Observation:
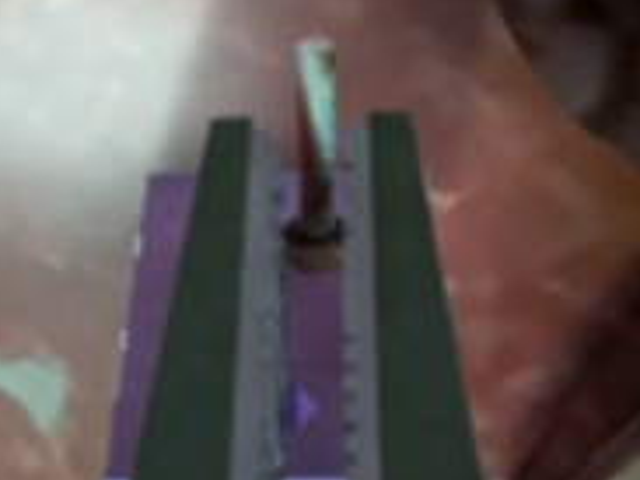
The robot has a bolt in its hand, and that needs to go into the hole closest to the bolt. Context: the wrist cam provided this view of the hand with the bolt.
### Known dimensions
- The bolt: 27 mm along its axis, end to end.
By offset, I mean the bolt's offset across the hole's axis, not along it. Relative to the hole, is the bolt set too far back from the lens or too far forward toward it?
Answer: Too far back from the lens, 2 mm.

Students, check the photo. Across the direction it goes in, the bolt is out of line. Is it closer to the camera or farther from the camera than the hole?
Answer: Farther

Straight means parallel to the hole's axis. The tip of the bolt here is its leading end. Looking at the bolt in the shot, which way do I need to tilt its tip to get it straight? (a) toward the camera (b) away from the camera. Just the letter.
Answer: b

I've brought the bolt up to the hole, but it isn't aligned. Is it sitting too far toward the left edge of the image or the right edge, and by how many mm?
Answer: The right edge, 6 mm
